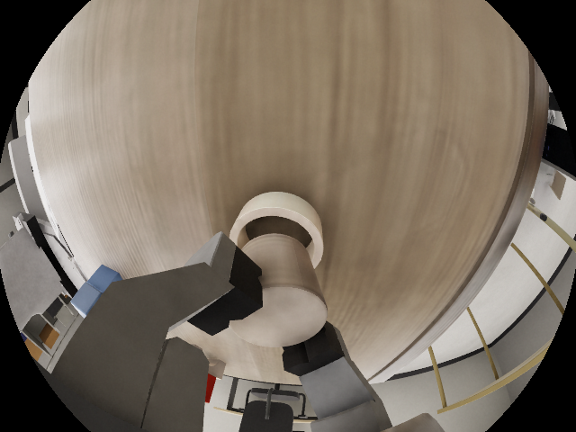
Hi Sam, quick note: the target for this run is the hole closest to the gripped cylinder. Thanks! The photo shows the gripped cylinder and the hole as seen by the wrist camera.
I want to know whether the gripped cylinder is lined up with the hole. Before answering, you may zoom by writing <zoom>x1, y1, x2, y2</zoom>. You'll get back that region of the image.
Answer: <zoom>160, 160, 340, 340</zoom>
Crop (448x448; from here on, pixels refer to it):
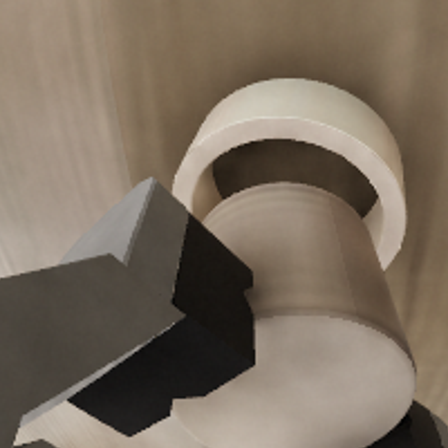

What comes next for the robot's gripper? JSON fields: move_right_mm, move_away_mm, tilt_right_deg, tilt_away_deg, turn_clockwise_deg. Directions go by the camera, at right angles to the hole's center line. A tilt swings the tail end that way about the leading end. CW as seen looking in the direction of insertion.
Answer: {"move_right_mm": -0.8, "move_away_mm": -1.9, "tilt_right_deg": -9, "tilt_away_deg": 10, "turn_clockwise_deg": 0}

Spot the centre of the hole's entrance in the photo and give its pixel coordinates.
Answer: [285, 223]

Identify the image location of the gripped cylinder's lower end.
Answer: [282, 261]

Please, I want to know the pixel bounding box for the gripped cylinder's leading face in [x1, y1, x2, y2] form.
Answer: [191, 180, 372, 327]

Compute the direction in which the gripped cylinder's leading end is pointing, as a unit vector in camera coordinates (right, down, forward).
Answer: [-0.10, -0.38, 0.92]

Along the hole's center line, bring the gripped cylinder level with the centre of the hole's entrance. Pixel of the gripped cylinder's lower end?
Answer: [288, 232]

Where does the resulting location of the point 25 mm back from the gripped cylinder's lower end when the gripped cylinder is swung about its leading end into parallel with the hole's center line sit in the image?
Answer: [256, 395]
